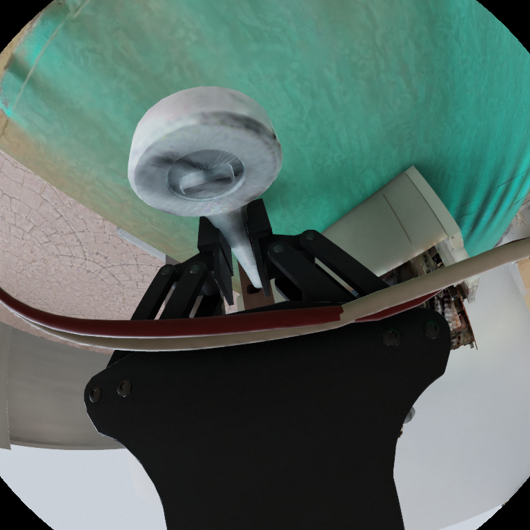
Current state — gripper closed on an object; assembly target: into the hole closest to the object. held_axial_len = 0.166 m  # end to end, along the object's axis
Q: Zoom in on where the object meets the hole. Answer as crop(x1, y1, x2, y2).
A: crop(220, 220, 320, 320)
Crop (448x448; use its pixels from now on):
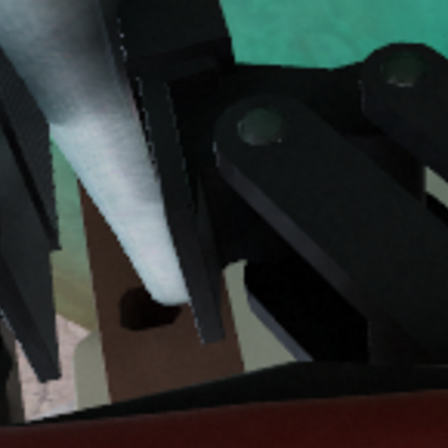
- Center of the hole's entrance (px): [149, 306]
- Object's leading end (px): [179, 285]
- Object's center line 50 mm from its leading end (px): [148, 216]
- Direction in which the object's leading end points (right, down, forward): [0.07, 0.27, 0.96]
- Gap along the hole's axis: 0.004 m
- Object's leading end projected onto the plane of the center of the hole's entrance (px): [181, 293]
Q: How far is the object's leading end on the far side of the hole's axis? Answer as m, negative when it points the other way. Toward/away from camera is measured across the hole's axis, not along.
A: 0.000
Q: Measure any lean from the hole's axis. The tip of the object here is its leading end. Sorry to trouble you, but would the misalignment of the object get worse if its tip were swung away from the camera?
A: Yes
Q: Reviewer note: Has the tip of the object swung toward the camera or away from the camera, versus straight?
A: The tip has swung 14.3° away from the camera.
